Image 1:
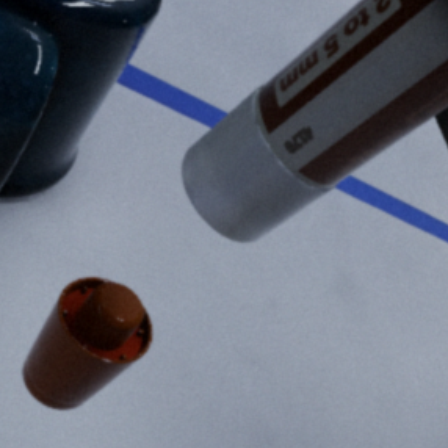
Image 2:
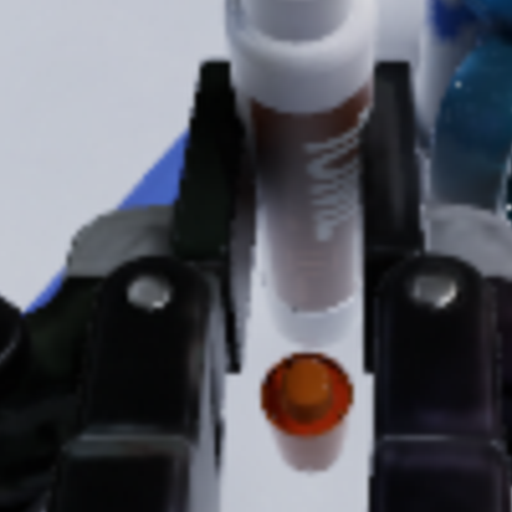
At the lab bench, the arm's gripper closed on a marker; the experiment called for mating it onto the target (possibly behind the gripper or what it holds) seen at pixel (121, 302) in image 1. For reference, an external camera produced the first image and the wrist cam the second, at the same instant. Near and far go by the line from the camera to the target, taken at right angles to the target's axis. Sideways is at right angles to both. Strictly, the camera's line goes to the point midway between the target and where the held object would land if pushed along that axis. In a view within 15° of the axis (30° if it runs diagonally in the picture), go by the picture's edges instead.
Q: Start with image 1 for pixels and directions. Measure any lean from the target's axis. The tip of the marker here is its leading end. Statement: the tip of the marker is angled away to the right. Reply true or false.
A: false
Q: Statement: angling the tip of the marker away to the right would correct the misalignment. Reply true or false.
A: true
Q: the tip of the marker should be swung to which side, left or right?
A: right
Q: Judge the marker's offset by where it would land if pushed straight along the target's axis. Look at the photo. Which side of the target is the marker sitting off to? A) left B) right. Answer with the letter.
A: B
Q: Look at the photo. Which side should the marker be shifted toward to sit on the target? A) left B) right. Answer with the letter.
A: A
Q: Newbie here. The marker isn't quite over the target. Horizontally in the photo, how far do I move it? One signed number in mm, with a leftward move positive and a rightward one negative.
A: +1.6 mm
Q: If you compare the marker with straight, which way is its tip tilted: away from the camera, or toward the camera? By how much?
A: Away from the camera, 4 degrees
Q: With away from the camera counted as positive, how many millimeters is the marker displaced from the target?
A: 2.5 mm
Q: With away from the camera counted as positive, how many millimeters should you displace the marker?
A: -2.5 mm
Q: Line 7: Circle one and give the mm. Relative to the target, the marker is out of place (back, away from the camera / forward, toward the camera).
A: Back, away from the camera, 2.5 mm
